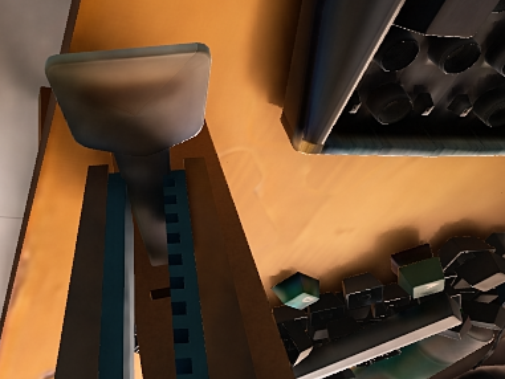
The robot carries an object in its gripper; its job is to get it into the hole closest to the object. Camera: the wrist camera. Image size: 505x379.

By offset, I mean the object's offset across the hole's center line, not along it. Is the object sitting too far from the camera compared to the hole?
No
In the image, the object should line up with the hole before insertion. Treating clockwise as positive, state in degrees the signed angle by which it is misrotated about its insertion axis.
+7°
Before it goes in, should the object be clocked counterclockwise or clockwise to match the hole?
counterclockwise
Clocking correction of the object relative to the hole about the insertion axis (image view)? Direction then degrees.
CCW 7 deg
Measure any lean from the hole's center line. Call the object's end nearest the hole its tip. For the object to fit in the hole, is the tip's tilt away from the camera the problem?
Yes
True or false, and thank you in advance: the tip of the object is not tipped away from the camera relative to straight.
False
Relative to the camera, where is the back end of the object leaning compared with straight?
Toward the camera
